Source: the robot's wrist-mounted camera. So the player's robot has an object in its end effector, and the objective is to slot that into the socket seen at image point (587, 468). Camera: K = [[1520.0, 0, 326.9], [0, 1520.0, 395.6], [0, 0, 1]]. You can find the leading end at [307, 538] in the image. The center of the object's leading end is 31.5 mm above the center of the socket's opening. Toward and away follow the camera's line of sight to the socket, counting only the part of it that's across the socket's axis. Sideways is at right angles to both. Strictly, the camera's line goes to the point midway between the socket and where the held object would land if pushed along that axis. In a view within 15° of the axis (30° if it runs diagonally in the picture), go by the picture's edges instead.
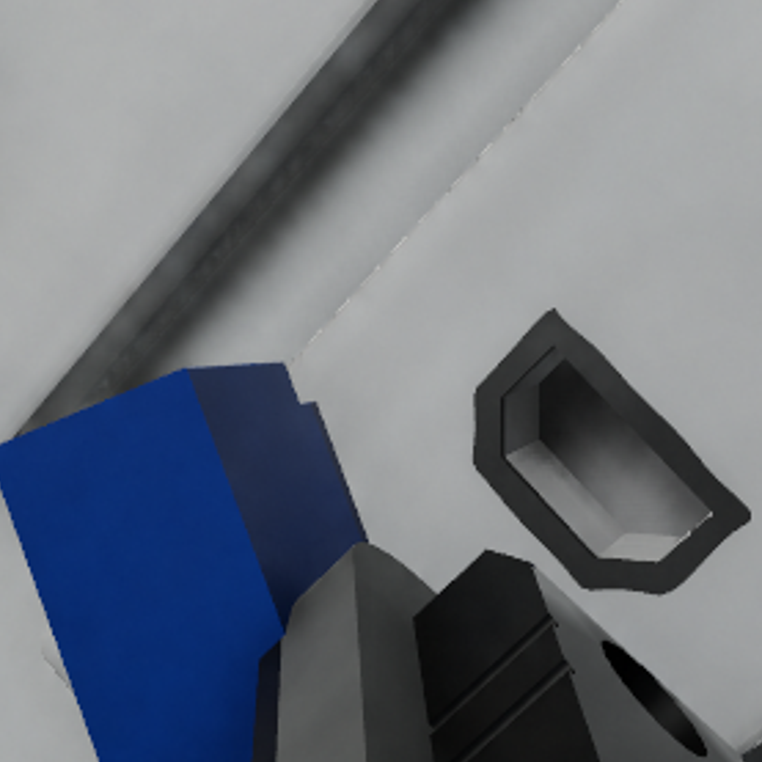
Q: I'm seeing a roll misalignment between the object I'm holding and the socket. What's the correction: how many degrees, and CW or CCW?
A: 22° CCW

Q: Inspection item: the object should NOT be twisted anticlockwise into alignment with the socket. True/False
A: False

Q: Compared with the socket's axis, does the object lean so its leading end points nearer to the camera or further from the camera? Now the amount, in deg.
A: 9° further

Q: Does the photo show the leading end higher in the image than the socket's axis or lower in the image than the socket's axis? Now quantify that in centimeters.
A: 0.51 cm higher

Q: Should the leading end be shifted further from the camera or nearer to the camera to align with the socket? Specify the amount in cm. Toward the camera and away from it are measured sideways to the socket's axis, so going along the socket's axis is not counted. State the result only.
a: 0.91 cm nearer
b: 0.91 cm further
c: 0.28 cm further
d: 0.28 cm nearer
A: a

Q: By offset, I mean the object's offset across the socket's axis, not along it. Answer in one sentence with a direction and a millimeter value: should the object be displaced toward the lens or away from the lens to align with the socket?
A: It should be displaced 9.1 mm toward the lens.
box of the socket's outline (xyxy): [505, 357, 703, 564]
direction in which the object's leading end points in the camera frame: [0.28, -0.04, 0.96]
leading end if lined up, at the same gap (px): [457, 548]
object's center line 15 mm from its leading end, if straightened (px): [195, 591]
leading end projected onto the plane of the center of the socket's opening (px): [466, 463]
